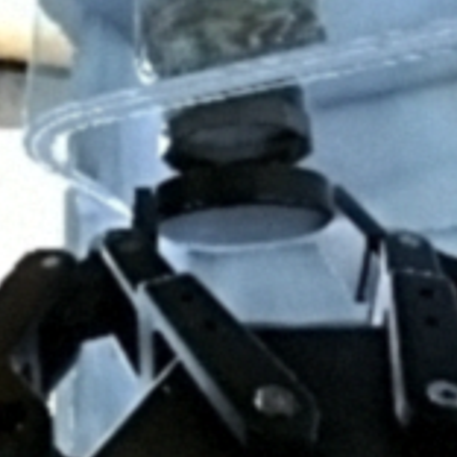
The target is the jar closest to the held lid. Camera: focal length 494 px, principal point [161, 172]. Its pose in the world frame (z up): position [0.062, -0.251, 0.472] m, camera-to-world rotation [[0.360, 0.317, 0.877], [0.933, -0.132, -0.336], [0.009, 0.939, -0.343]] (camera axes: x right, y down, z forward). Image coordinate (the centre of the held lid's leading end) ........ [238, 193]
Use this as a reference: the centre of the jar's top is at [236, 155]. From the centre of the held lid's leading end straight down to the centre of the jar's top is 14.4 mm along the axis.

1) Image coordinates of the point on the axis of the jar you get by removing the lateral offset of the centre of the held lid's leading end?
[239, 195]

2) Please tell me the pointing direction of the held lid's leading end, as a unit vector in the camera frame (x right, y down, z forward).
[-0.02, -0.94, 0.34]

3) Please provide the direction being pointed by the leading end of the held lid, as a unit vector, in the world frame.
[-0.01, -0.01, -1.00]

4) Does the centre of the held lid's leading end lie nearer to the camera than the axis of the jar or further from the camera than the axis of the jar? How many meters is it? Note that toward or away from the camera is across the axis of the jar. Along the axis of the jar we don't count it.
Unclear from this view: probably between 0.0120 m nearer and 0.0000 m. I'd look again from closer, or from another side.

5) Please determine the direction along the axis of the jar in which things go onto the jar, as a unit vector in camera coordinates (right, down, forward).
[-0.01, -0.94, 0.34]

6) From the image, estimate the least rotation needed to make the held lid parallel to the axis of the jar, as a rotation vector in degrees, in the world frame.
[0, -1, 0]

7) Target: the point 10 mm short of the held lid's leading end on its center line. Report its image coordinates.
[240, 223]

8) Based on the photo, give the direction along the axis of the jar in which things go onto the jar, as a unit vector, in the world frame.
[0.00, 0.00, -1.00]

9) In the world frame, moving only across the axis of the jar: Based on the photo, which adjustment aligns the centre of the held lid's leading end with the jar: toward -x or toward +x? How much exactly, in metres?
Can't tell exactly from this view: probably between 0.0000 m and 0.0110 m +x. I'd look again from closer, or from another side.

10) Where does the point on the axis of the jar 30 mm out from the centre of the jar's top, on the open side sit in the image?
[242, 241]

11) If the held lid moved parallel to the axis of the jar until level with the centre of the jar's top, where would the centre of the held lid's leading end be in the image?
[235, 153]
